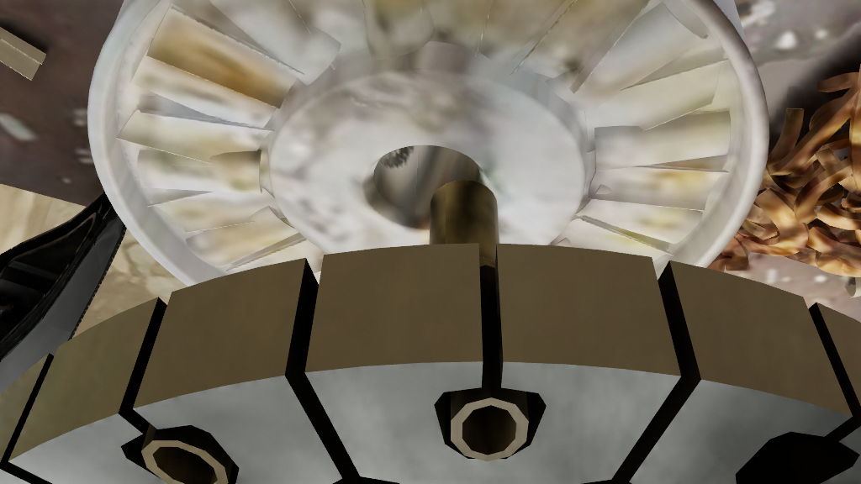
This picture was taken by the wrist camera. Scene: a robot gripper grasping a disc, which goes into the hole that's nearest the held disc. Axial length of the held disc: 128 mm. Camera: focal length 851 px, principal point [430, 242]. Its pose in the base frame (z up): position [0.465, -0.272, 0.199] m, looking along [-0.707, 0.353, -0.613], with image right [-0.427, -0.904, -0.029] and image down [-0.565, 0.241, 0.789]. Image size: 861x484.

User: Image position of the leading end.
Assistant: [463, 205]

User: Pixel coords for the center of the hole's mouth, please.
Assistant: [426, 190]

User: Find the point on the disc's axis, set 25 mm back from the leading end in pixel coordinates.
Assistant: [465, 297]

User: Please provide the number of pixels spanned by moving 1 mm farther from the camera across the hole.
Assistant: 3.2

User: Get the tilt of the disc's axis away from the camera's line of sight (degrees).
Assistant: 40

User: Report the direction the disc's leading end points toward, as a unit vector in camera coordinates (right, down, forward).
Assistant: [0.02, -0.68, 0.73]

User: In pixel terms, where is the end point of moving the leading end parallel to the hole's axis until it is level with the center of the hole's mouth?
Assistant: [463, 180]

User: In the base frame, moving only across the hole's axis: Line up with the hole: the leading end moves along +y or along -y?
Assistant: +y

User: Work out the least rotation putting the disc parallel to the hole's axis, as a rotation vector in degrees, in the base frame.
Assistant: [-4, -8, 0]

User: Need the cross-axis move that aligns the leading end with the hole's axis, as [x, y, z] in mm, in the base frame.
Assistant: [0.3, 8.2, 0.0]

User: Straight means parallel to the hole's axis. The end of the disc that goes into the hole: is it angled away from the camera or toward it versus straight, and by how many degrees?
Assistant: Away from the camera, 9°

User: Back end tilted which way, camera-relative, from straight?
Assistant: Toward the camera.

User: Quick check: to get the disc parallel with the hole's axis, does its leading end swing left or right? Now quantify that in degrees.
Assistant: 1° right

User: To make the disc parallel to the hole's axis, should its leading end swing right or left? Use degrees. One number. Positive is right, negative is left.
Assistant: 1

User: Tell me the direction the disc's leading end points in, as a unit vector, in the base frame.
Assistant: [-0.14, 0.08, -0.99]

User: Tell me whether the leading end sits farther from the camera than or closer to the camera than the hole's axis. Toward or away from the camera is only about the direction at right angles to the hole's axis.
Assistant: Closer
